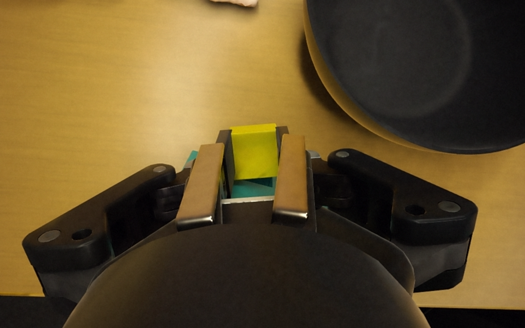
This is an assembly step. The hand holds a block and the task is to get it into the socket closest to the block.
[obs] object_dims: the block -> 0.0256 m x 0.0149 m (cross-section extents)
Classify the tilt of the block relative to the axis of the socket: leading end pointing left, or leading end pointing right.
right
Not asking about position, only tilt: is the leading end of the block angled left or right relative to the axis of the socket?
right
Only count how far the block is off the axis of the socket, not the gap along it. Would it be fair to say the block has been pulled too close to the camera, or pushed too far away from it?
pulled
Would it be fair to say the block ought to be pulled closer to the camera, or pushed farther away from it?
pushed
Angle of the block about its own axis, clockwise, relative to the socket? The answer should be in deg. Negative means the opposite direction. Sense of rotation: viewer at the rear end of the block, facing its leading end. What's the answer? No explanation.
-2
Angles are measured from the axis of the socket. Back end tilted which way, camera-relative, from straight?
Away from the camera.
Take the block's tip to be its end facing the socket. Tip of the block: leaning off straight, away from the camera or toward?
Toward
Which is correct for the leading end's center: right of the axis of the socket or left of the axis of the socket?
right
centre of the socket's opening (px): (249, 174)
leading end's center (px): (256, 173)
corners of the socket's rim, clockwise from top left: (228, 162), (272, 174), (272, 187), (224, 175)
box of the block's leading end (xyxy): [233, 166, 280, 180]
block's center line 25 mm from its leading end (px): (252, 130)
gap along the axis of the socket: 7.4 mm
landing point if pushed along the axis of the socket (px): (253, 184)
